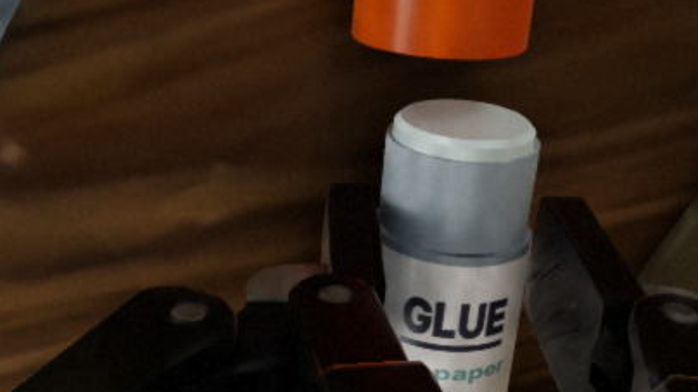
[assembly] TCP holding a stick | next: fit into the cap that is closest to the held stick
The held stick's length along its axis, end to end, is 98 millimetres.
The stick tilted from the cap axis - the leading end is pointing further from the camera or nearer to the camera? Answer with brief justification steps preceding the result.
Leading end at (465, 117)
30 mm back along its center line: (444, 284)
If it were straight, that would be at (444, 288)
The difference has a component of 3.6 px further from the camera
At about 2.4 px/mm, that's 3.6 / 2.4 = 1.5 mm
Its back end leans asin(1.5 / 30) = 3° that way, so its leading end points nearer to the camera
=> nearer
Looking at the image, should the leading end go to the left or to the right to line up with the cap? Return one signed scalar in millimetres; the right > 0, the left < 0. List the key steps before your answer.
Leading end at (465, 117), cap at (438, 40)
Gap along the axis ≈ 11.6 mm
Pushed straight in, it lands at (474, 44)
Its miss has a component of 35.8 px to the right
Scale that way ≈ 6.5 px/mm
Offset = 35.8 / 6.5 = 5.5 mm
=> -5.5
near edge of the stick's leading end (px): (463, 140)
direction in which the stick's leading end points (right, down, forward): [0.05, -0.91, -0.41]
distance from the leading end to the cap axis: 5.6 mm
